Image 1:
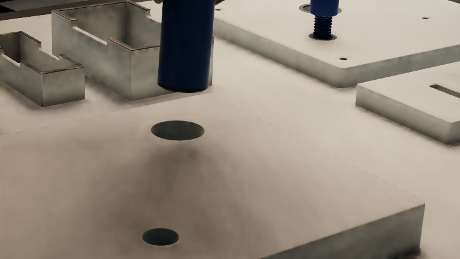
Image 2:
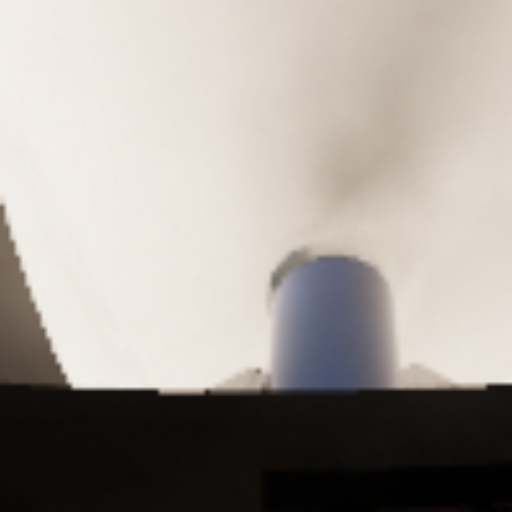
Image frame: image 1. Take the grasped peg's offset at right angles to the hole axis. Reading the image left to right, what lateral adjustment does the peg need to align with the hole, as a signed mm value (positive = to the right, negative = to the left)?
-1 mm

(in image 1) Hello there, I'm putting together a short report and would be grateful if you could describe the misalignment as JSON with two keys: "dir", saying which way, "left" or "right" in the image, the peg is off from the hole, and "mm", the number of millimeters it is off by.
{"dir": "right", "mm": 1}

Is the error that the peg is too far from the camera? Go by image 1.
No

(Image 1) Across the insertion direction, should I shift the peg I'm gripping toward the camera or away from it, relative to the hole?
I should shift it away from the camera.

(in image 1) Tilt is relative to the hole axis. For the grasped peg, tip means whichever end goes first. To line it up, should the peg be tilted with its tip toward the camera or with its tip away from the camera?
Tilt it 5° with its tip away from the camera.

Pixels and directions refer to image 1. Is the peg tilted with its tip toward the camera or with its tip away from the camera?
It's tilted 5° with its tip toward the camera.

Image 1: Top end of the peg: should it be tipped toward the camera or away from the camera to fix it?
toward

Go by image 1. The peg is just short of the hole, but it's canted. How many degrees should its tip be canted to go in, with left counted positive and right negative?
-3°

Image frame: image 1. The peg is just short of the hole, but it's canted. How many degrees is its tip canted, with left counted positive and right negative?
+3°
